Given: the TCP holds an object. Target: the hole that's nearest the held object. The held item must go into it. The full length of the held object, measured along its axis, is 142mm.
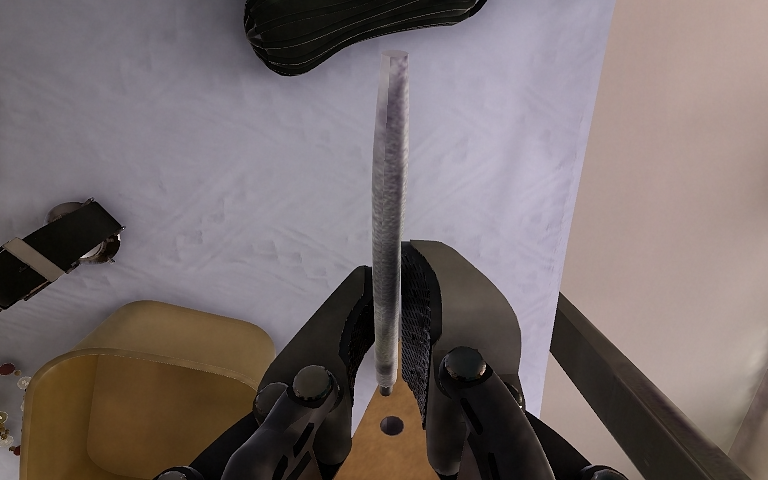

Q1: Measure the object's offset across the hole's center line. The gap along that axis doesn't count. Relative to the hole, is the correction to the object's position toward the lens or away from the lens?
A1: Toward the lens
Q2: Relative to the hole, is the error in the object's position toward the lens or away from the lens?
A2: Away from the lens
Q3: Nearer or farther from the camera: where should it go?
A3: nearer
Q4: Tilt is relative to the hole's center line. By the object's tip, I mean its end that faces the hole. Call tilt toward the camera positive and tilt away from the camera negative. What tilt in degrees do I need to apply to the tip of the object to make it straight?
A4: +16.7°
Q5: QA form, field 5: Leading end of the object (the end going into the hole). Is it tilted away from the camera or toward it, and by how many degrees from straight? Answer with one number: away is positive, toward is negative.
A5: 16.7°
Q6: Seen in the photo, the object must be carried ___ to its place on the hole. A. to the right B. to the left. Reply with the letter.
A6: A
